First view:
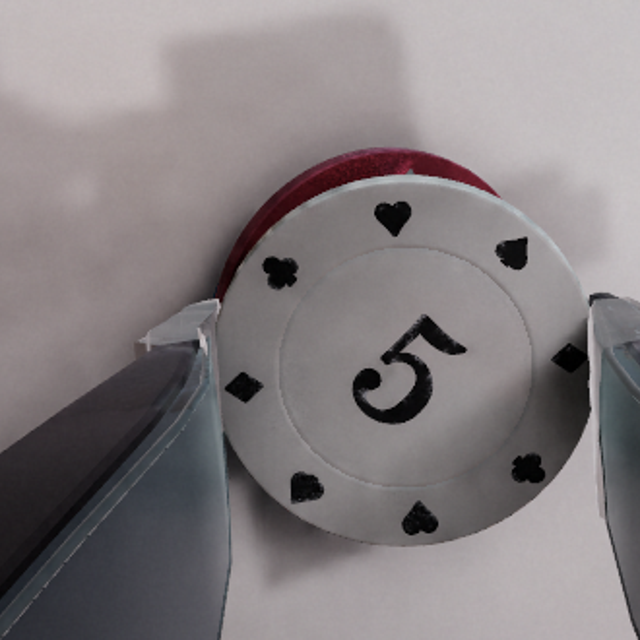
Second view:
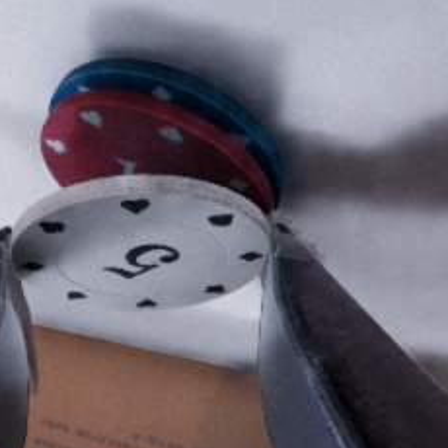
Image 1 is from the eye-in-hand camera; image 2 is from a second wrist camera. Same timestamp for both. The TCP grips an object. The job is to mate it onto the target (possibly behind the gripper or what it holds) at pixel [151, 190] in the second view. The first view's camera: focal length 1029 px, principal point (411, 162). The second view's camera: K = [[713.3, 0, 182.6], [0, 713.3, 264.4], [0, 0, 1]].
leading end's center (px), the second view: (142, 244)
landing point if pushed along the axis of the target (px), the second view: (165, 193)
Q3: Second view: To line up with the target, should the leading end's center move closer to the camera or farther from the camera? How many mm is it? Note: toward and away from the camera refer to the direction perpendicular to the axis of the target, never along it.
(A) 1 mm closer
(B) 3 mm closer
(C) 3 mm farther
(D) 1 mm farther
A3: D
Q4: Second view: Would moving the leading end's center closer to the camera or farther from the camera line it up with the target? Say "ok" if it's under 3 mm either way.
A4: ok
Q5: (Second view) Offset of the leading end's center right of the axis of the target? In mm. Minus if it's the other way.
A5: +2
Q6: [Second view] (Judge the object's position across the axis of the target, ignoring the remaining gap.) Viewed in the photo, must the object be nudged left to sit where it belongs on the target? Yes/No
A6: Yes
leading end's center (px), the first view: (405, 359)
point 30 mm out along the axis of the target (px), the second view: (72, 358)
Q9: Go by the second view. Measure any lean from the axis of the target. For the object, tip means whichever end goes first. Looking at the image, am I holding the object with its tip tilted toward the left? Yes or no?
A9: Yes
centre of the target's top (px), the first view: (388, 321)
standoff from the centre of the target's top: 10 mm
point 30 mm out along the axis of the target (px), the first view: (527, 422)
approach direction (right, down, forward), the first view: [-0.42, -0.15, 0.89]
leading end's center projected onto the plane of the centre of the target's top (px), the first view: (368, 331)
